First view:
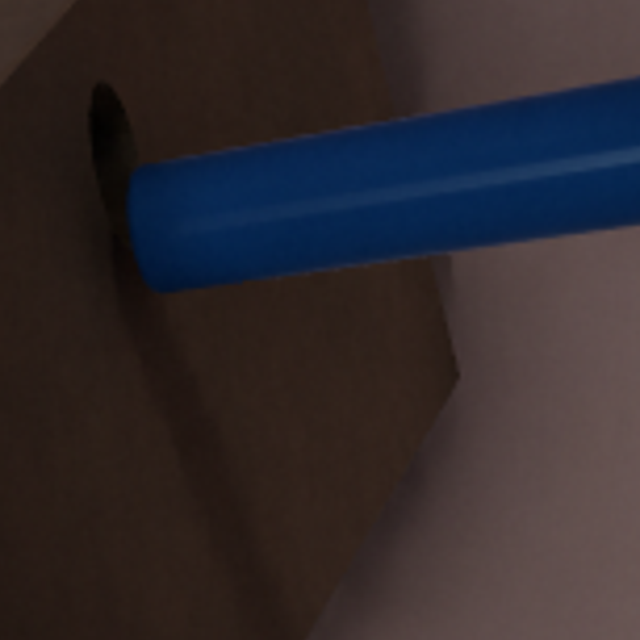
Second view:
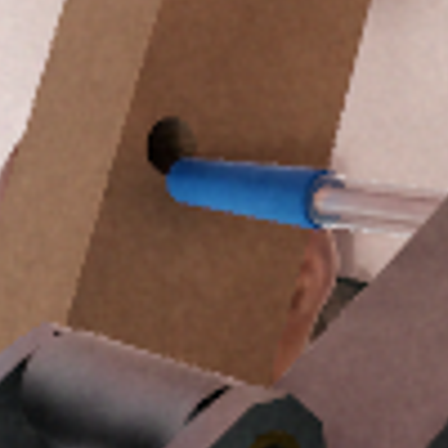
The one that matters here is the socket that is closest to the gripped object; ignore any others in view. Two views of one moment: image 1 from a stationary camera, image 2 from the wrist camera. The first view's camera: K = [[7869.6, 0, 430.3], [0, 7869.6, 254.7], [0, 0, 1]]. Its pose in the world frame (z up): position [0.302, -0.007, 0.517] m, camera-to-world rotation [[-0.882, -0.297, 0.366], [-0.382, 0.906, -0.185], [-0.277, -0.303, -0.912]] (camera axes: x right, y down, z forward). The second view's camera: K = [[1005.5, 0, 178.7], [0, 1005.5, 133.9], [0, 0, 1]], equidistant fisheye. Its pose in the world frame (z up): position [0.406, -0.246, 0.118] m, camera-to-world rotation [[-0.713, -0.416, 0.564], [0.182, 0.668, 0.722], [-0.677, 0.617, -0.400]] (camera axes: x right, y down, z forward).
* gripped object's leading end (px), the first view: (141, 231)
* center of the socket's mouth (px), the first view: (117, 165)
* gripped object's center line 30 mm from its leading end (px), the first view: (576, 161)
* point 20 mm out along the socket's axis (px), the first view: (401, 109)
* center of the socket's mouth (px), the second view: (171, 146)
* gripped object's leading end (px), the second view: (183, 179)
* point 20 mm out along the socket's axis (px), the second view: (230, 151)
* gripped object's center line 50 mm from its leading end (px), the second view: (363, 205)
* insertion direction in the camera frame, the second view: [-0.53, -0.04, 0.84]
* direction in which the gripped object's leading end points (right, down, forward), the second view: [-0.56, -0.04, 0.83]
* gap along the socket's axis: 2.1 mm
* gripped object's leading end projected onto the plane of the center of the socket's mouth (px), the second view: (177, 179)
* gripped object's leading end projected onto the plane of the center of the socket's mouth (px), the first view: (111, 236)

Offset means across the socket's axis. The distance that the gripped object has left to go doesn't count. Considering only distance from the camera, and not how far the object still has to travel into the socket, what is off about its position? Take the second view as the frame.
It is too far from the camera

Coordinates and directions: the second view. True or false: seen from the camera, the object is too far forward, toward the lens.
False

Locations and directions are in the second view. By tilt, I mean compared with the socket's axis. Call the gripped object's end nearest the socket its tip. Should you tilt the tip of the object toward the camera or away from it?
away

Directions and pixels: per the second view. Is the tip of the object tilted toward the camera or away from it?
toward
